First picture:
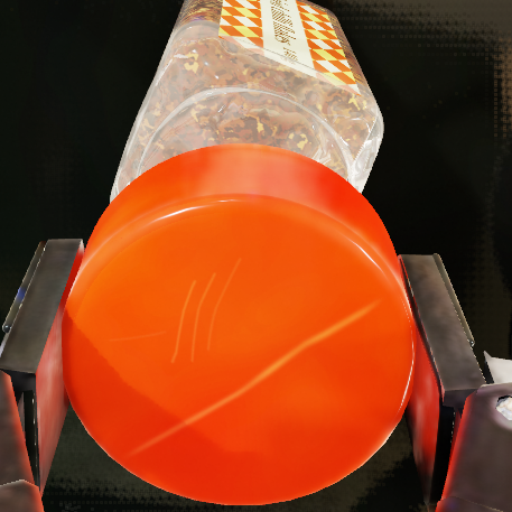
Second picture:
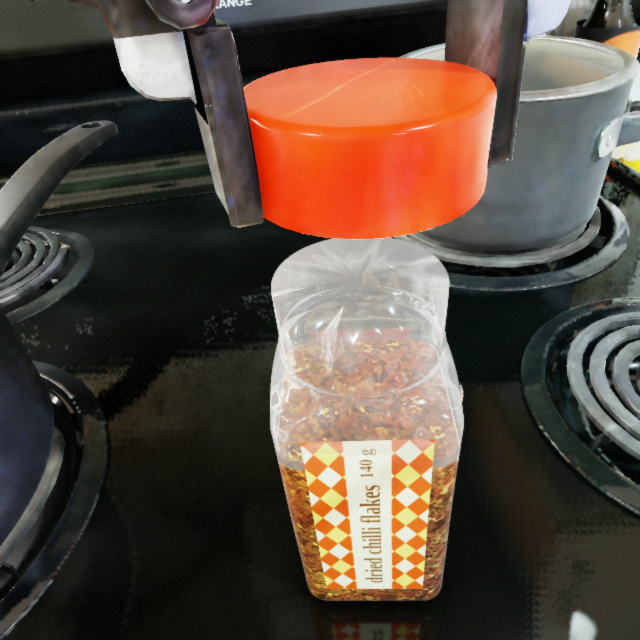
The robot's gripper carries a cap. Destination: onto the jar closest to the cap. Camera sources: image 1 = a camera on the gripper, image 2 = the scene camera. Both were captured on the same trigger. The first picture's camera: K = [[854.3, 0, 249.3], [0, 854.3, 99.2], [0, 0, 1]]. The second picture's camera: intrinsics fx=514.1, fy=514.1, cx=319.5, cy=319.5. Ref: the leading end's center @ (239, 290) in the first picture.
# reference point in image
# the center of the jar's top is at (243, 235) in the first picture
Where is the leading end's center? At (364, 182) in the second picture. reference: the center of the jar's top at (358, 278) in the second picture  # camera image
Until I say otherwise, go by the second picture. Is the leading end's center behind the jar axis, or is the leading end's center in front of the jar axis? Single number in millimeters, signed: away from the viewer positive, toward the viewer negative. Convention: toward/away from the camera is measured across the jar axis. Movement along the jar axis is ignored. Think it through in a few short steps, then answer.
The second picture: leading end at (364, 182), jar at (358, 278)
The first picture: leading end at (239, 290), jar at (243, 235)
Let g be the gap along the axis, d the offset away from the second picture's camera, and s the offset to the right in the second picture
s ≈ 2.1 mm
In the second picture it looks 22.8 mm out along the axis: 0.83 g + 0.56 d = 22.8
In the first picture it looks 9.7 mm out along the axis: 0.46 g + 0.82 d - 0.34 s = 9.7
Solving: g = 30.4 mm, d = -4.4 mm
Answer: -4.4
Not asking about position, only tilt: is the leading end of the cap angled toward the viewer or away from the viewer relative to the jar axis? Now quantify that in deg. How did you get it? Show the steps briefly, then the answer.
Leading end at (364, 182)
20 mm back along its center line: (362, 94)
If it were straight, that would be at (361, 94)
The difference has a component of 0.2 px toward the viewer
At about 1.3 px/mm, that's 0.2 / 1.3 = 0.2 mm
Its back end leans asin(0.2 / 20) = 1° that way, so its leading end points away from the viewer
Answer: away, 1°
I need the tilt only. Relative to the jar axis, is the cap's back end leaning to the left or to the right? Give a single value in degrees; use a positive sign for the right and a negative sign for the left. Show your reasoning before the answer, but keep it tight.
Leading end at (364, 182)
20 mm back along its center line: (362, 94)
If it were straight, that would be at (361, 94)
The difference has a component of 0.9 px to the right
At about 4.67 px/mm, that's 0.9 / 4.67 = 0.2 mm
Its back end leans asin(0.2 / 20) = 1° that way, so its leading end points to the left
Answer: 1
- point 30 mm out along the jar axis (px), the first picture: (240, 314)
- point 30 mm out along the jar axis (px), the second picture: (355, 177)
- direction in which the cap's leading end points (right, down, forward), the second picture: [0.07, 0.78, 0.63]
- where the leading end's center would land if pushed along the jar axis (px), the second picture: (366, 287)
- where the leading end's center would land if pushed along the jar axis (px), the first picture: (242, 213)
